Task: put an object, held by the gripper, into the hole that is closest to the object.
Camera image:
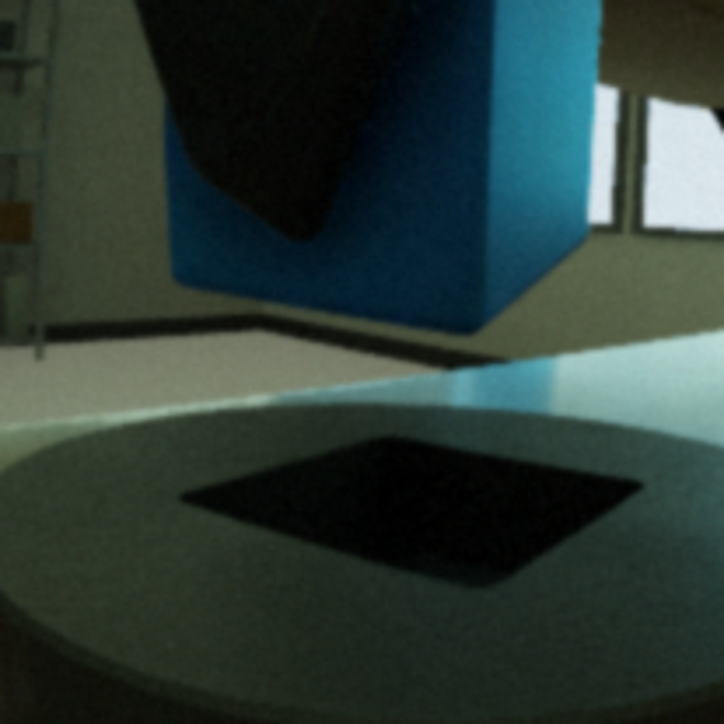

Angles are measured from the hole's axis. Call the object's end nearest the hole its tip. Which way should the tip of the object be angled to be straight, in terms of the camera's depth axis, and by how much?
Toward the camera, 13°
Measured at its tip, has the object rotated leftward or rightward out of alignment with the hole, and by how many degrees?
Rightward, 2°
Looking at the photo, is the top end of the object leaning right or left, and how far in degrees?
Left, 2°
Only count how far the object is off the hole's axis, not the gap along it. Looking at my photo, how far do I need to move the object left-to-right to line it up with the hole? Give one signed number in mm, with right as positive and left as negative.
+3.5 mm
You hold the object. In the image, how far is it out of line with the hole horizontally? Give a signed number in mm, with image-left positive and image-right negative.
+3.5 mm
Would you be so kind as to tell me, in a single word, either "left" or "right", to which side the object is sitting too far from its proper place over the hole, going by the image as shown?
left
